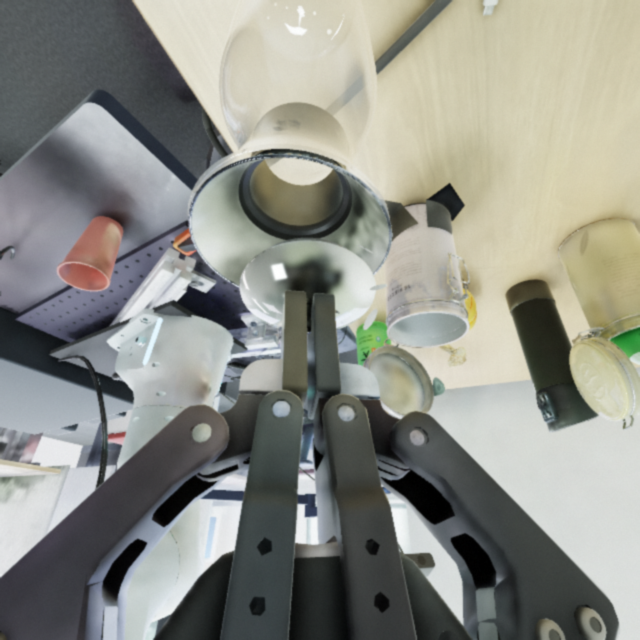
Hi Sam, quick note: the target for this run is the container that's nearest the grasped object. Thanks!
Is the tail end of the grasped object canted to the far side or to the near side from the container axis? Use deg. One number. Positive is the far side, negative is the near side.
-7
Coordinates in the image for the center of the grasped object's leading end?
[308, 280]
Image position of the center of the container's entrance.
[290, 244]
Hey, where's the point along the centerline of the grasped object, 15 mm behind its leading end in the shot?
[307, 310]
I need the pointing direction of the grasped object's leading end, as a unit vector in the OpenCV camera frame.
[-0.01, -0.79, 0.62]
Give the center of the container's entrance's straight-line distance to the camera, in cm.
15.2 cm
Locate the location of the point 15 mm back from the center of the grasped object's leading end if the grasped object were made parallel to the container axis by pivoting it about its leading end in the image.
[307, 312]
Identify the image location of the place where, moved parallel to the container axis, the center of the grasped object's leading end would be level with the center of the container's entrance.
[309, 246]
